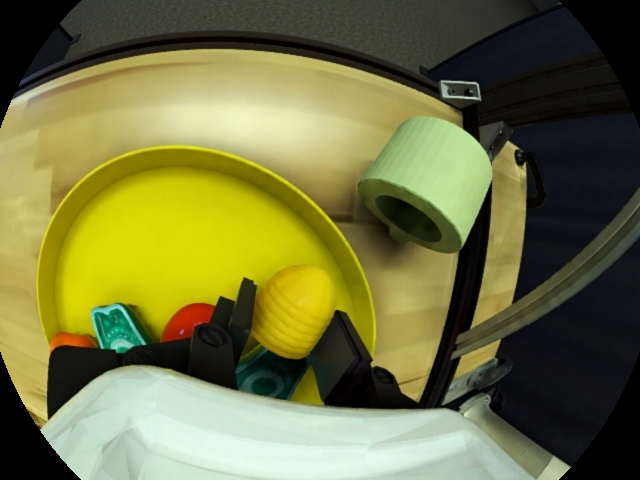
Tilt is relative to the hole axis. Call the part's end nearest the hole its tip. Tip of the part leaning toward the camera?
Yes

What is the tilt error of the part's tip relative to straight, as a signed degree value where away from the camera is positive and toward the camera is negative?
-9.4°

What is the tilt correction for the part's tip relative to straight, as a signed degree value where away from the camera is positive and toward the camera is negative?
+9.4°

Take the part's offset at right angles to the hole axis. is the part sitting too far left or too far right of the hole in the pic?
too far left

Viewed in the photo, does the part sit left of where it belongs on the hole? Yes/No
Yes

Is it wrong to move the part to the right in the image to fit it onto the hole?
No

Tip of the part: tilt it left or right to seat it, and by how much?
Left by 2.5°

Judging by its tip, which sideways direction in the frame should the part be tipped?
Left
